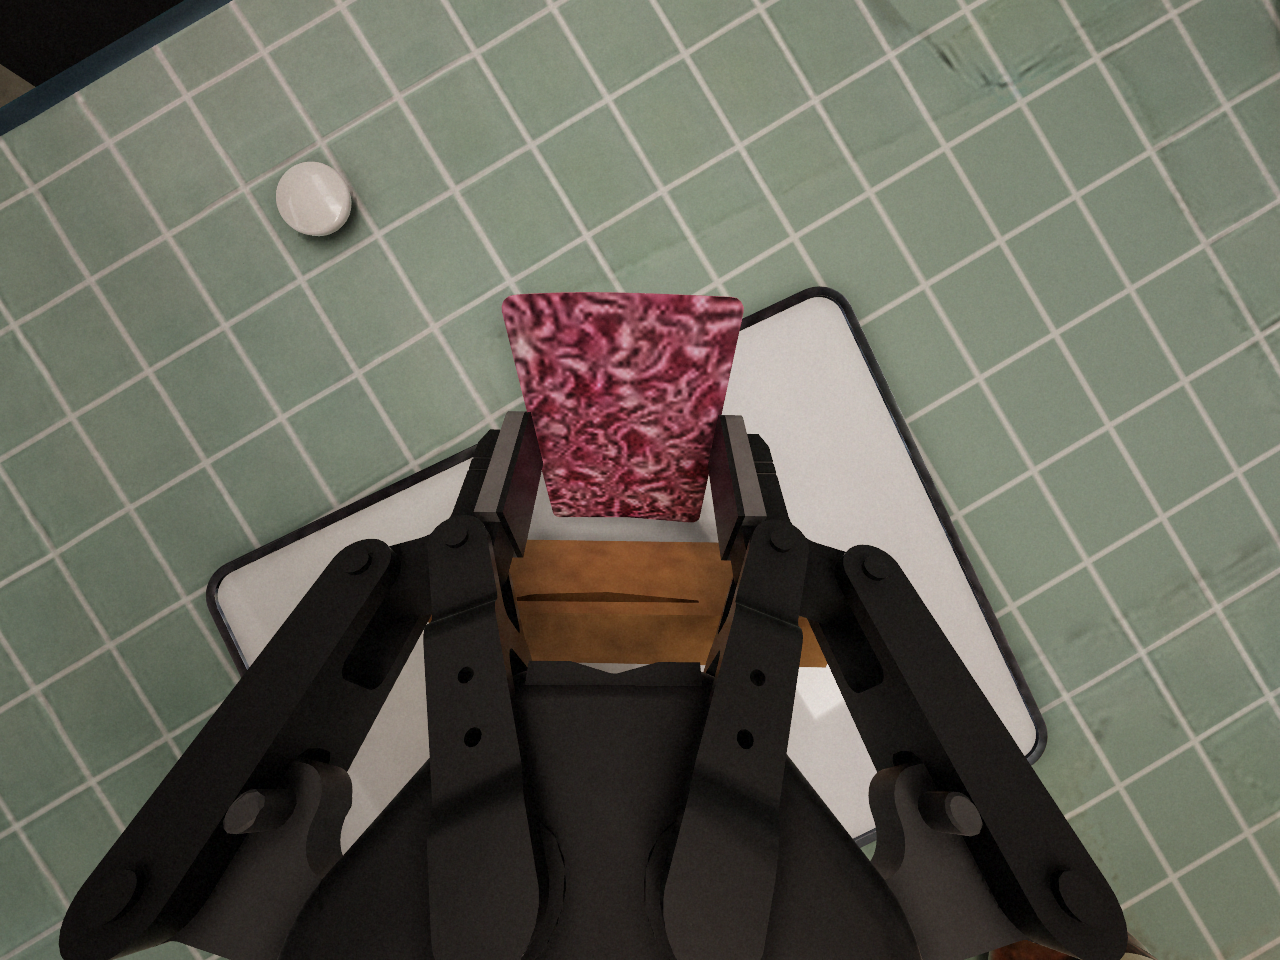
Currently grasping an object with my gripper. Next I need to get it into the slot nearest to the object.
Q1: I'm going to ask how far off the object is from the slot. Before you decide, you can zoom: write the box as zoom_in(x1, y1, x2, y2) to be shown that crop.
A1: zoom_in(430, 260, 920, 750)
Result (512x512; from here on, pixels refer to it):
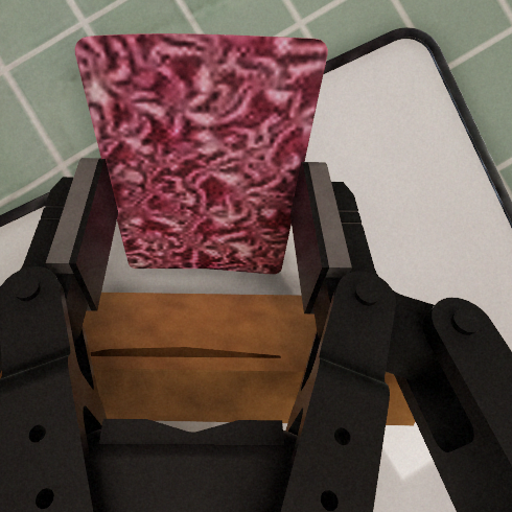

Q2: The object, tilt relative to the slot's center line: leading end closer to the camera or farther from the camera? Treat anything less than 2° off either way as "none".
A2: Farther

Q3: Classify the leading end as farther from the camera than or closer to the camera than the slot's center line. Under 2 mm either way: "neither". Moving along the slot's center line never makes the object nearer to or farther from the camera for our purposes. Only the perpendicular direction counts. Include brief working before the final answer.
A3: Leading end at (205, 270), slot at (185, 351)
Gap along the axis ≈ 5.9 mm
Pushed straight in, it lands at (205, 283)
Its miss has a component of 67.1 px farther from the camera
Scale that way ≈ 1.96 px/mm
Offset = 67.1 / 1.96 = 34.2 mm
=> Farther

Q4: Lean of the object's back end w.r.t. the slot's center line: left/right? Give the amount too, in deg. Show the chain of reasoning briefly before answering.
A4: Leading end at (205, 270)
50 mm back along its center line: (203, 164)
If it were straight, that would be at (203, 138)
The difference has a component of 1.3 px left
At about 3.37 px/mm, that's 1.3 / 3.37 = 0.4 mm
Its back end leans asin(0.4 / 50) = 0° that way
=> 0°

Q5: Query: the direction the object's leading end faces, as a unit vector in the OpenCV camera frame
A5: [-0.02, 0.67, 0.74]

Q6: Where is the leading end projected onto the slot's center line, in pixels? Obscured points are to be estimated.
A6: (184, 337)
